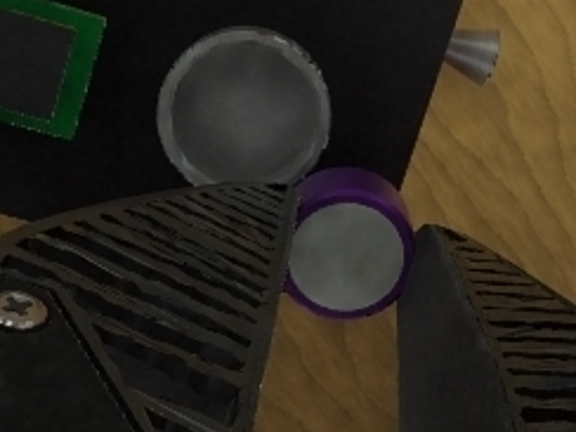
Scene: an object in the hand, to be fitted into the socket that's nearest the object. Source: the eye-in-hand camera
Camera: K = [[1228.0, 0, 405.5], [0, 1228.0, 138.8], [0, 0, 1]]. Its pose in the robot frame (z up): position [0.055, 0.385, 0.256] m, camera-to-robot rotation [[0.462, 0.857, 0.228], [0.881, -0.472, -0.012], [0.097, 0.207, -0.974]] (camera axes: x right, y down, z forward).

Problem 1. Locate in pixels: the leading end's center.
(344, 229)
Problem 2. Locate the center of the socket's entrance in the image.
(244, 117)
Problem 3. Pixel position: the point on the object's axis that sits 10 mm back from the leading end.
(346, 257)
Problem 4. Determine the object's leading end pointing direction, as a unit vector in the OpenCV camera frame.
[-0.08, -0.29, 0.95]
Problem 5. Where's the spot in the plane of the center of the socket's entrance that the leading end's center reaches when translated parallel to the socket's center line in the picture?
(343, 223)
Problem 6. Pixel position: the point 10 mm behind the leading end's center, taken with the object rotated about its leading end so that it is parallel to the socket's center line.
(347, 251)
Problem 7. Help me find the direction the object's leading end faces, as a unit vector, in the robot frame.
[-0.07, 0.06, -1.00]
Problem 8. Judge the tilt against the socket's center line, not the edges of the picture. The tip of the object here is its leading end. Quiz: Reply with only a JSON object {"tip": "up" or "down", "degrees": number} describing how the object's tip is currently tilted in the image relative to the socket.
{"tip": "up", "degrees": 5}
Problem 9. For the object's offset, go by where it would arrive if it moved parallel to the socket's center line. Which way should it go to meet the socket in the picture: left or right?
Left
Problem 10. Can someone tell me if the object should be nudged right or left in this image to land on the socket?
It should be nudged left.
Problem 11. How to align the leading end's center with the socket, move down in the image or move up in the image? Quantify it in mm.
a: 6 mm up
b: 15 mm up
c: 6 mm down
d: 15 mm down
b
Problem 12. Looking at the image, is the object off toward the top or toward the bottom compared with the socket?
It's off toward the bottom of the image.
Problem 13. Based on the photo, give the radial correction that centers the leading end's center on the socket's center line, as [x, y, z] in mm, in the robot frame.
[-19.3, -4.5, 0.0]
